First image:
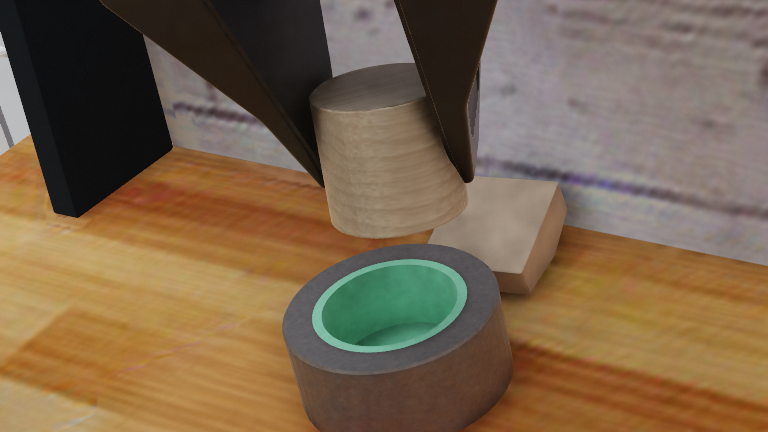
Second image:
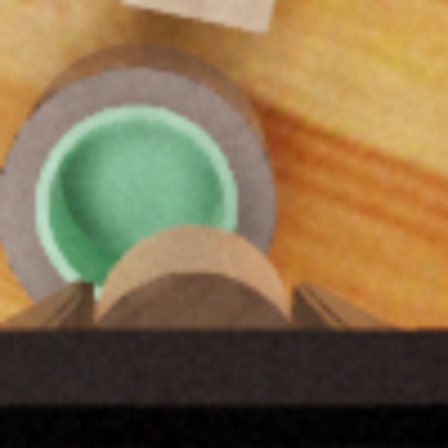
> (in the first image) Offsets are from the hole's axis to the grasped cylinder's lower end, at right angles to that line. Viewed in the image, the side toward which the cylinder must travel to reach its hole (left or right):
Left
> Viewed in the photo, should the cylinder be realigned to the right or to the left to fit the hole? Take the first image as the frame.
Left
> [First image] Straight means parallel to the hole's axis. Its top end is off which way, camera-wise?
Away from the camera.
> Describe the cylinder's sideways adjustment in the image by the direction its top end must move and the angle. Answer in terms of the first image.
Left, 3°
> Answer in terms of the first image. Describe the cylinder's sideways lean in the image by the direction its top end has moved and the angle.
Right, 3°
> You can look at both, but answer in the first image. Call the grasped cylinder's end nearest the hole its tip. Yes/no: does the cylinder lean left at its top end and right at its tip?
no
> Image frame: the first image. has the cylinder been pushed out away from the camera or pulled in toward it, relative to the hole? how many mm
pulled in toward the camera, 11.1 mm
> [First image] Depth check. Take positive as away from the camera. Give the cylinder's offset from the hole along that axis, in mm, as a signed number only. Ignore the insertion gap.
-11.1
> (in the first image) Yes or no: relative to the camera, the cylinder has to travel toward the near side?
No
